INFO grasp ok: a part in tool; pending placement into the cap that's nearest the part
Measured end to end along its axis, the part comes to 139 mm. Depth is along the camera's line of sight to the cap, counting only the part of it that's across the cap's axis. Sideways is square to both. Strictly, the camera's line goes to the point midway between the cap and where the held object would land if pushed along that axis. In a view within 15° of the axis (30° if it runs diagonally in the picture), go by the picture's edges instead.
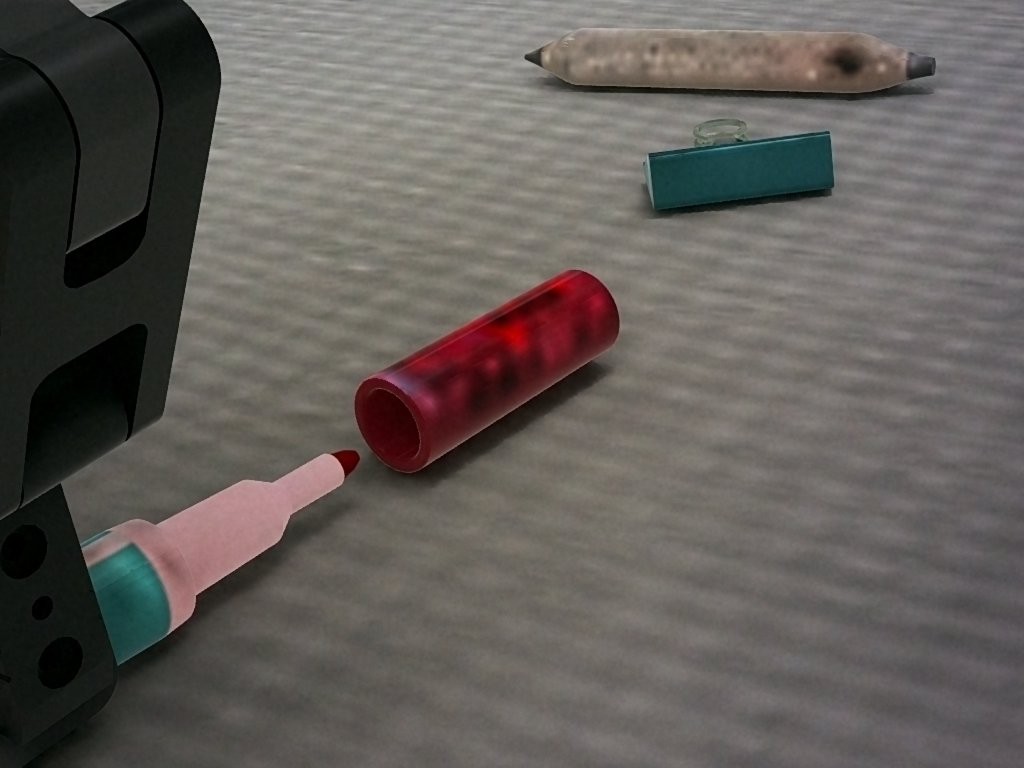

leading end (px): [355, 455]
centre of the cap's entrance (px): [389, 426]
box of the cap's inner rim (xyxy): [362, 390, 418, 461]
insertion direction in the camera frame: [0.66, -0.40, 0.64]
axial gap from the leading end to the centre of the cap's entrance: 7.2 mm
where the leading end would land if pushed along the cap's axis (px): [389, 435]
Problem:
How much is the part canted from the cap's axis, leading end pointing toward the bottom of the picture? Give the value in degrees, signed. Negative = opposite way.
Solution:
1
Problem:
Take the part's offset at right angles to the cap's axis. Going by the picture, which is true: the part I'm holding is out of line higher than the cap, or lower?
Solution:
lower
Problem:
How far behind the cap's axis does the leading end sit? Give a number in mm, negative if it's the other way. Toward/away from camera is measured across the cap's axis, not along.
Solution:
1.2
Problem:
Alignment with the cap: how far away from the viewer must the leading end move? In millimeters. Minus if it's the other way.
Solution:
-1.2
